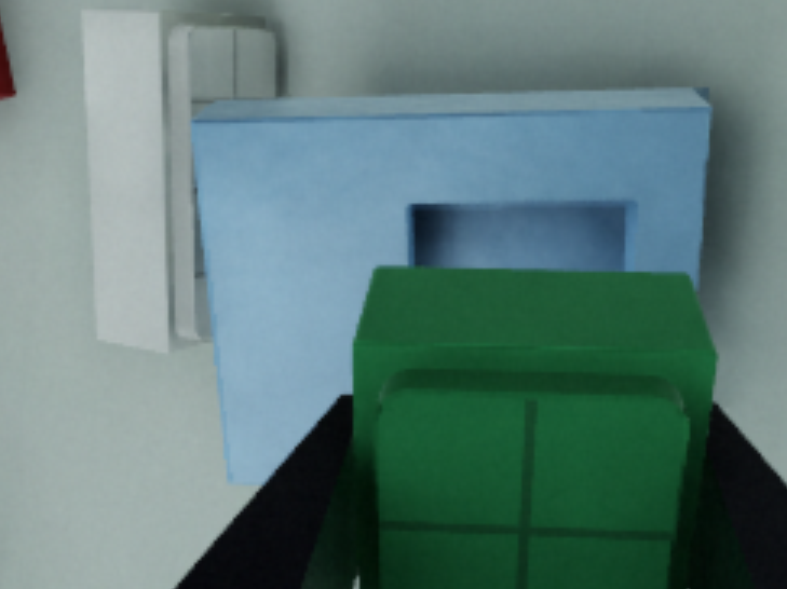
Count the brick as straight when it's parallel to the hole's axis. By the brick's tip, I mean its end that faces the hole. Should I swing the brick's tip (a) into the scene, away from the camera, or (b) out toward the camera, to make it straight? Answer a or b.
a
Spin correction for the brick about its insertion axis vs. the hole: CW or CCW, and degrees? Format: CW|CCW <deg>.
CCW 2
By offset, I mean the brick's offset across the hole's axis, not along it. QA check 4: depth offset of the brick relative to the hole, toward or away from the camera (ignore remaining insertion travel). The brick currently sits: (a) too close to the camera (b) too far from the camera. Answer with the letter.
a
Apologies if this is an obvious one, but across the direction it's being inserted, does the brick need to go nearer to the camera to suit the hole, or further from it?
further
